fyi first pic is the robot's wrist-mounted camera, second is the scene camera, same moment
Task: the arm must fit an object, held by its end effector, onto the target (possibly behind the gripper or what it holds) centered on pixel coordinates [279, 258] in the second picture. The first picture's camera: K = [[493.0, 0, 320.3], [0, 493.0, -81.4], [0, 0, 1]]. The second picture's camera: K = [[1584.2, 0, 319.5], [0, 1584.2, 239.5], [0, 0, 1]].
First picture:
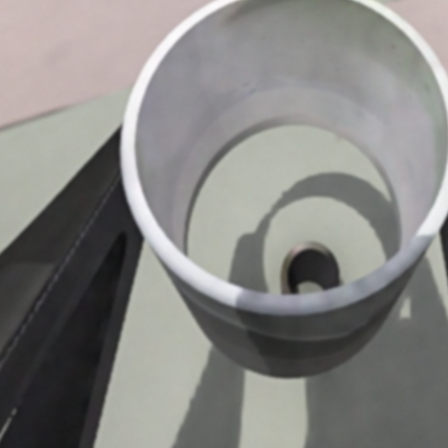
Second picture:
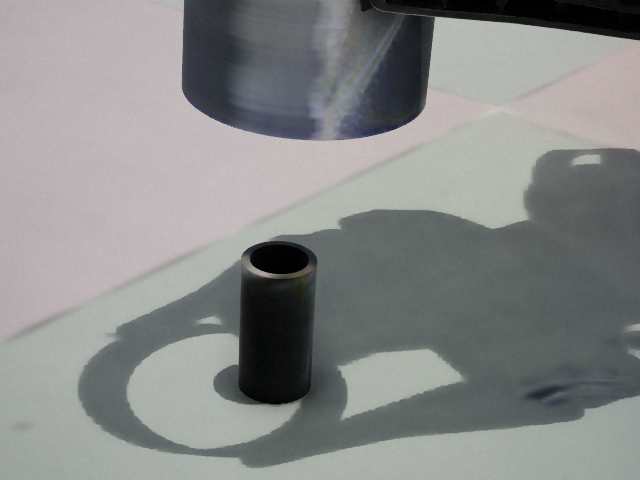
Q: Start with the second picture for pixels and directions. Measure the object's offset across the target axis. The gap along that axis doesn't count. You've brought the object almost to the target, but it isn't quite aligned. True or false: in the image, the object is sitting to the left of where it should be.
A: False

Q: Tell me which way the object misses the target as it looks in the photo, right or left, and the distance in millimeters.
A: Right, 4.0 millimeters

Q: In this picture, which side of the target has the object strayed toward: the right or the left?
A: It has strayed toward the right.

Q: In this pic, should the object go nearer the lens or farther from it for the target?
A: Farther

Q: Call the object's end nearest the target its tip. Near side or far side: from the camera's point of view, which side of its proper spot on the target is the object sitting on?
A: Near side

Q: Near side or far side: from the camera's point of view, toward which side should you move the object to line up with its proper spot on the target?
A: Far side
